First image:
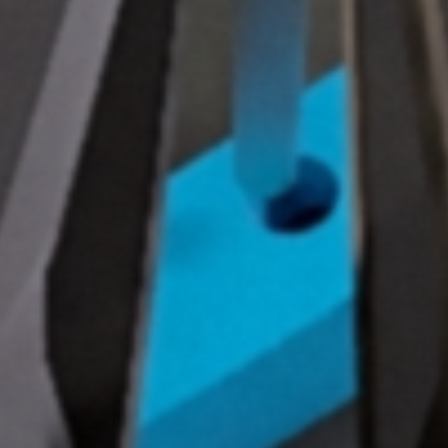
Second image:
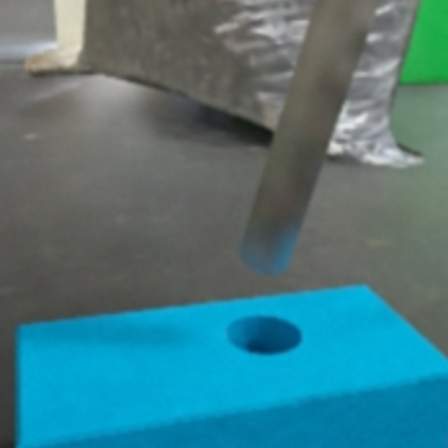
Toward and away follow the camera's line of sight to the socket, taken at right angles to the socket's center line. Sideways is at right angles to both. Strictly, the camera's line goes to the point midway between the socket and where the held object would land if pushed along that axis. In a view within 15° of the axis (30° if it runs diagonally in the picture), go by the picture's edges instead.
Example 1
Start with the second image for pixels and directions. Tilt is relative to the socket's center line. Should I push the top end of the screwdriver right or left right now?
Left

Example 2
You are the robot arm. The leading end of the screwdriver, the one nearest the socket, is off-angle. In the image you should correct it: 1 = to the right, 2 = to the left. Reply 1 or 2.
1

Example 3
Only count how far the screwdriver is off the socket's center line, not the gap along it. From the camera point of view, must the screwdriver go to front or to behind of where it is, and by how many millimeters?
To behind, 2.3 mm

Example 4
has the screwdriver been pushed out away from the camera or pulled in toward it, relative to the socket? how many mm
pulled in toward the camera, 2.3 mm

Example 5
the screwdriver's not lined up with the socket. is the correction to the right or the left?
to the right

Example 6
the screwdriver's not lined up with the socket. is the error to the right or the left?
to the left

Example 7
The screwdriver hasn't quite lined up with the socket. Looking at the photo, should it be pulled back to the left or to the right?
It should be pulled back to the right.

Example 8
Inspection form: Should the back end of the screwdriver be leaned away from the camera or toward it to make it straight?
The back end should be leaned 4° away from the camera.
